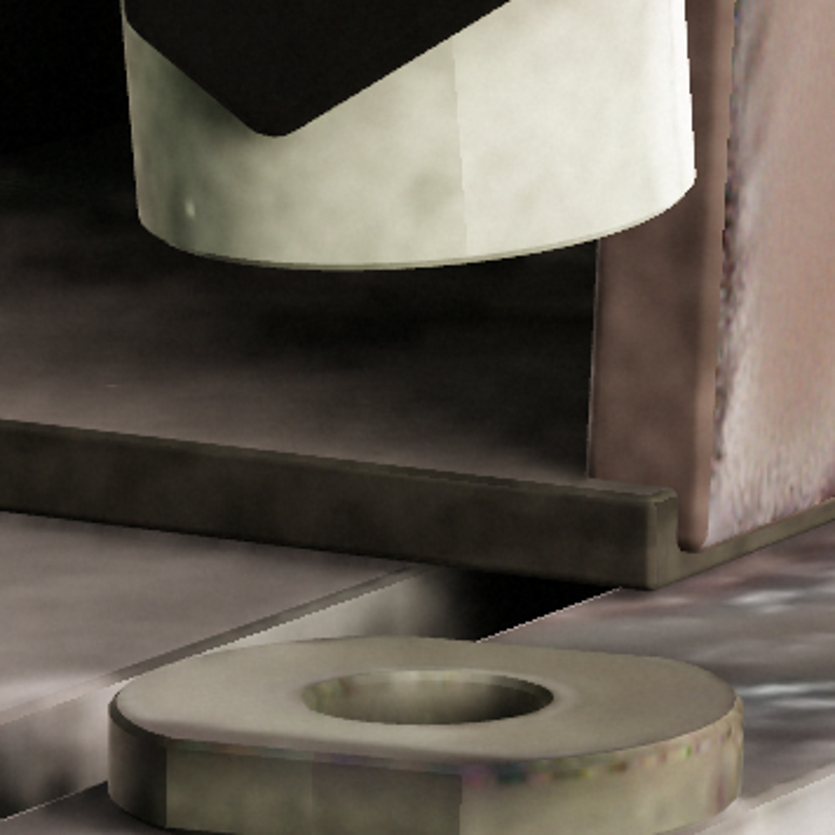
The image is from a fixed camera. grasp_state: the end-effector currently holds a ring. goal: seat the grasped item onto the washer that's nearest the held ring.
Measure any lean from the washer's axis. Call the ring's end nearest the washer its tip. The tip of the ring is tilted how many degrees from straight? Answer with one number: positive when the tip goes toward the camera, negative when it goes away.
-5°
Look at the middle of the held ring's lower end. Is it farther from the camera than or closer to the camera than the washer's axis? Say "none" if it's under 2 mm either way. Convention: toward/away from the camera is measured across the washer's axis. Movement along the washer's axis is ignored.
none
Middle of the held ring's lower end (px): (417, 200)
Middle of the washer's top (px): (426, 697)
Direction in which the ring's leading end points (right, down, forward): [0.06, 0.96, 0.28]
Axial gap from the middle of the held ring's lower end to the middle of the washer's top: 36.7 mm
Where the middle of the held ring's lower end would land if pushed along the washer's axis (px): (419, 697)
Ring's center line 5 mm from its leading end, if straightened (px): (417, 131)
